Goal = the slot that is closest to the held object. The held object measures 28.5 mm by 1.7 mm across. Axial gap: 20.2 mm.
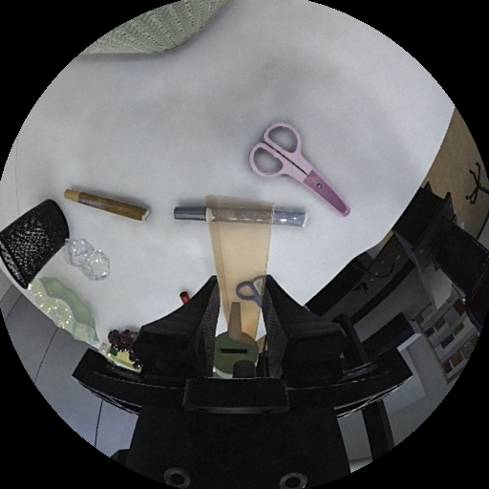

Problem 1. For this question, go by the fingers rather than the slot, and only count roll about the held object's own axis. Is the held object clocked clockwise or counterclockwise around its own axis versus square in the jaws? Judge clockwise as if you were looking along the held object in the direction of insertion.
clockwise

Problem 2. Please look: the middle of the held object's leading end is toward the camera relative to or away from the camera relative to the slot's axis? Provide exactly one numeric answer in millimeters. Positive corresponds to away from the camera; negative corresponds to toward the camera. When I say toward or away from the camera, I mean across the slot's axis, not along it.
3.4

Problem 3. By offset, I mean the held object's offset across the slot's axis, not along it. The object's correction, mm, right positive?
-10.2 mm

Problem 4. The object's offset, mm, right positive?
10.2 mm

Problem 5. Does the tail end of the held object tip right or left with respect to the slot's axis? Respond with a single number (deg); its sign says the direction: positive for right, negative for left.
-1

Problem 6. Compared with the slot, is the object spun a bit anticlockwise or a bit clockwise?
clockwise

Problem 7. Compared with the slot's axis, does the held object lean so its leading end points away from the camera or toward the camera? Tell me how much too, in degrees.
away, 7°

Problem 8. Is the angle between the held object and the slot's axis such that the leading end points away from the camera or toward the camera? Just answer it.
away
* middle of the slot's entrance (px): (233, 351)
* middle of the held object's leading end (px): (242, 341)
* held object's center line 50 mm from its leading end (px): (241, 323)
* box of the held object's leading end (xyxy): [229, 336, 254, 345]
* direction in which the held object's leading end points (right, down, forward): [0.00, 0.76, 0.64]
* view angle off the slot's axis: 22°
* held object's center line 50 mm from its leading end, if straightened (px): (241, 317)
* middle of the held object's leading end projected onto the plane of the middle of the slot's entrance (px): (242, 348)
